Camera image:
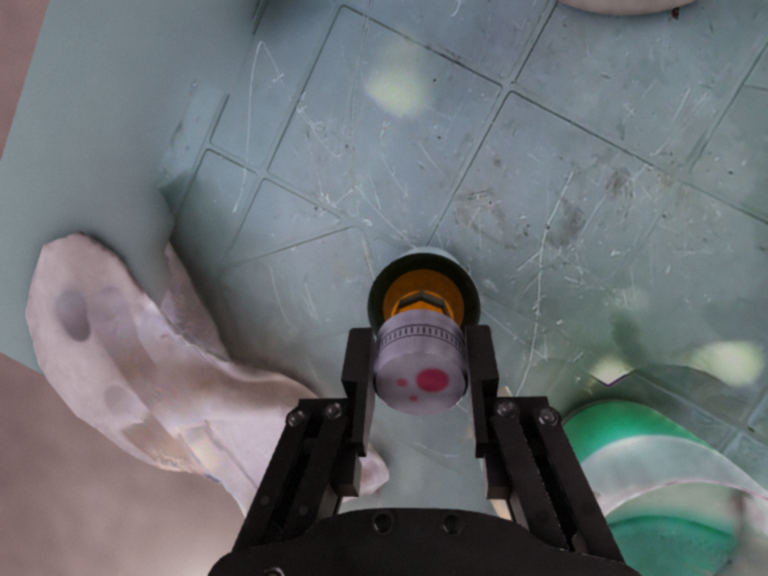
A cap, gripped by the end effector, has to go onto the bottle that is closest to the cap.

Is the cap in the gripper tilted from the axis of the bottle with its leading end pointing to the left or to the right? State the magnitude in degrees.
Left, 1.6 degrees
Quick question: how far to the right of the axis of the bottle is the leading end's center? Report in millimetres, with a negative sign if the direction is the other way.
0.1
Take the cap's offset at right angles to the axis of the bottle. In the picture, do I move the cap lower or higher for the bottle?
Move it higher in the picture.
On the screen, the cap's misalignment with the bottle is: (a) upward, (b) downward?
(b) downward
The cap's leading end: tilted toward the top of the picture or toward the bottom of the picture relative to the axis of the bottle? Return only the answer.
Up
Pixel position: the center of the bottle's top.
[421, 329]
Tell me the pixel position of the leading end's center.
[420, 344]
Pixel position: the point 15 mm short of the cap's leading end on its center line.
[420, 377]
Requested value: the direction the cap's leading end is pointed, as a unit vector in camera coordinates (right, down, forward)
[0.07, -0.55, 0.83]
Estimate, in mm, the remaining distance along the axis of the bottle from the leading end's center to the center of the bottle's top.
Hard to tell from nearly end-on: probably 10 to 28 mm. A side view would help.
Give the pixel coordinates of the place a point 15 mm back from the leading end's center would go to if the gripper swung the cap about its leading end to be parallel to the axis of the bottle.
[418, 357]
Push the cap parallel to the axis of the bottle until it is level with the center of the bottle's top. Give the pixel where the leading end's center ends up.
[421, 333]
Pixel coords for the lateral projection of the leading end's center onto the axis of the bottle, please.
[419, 339]
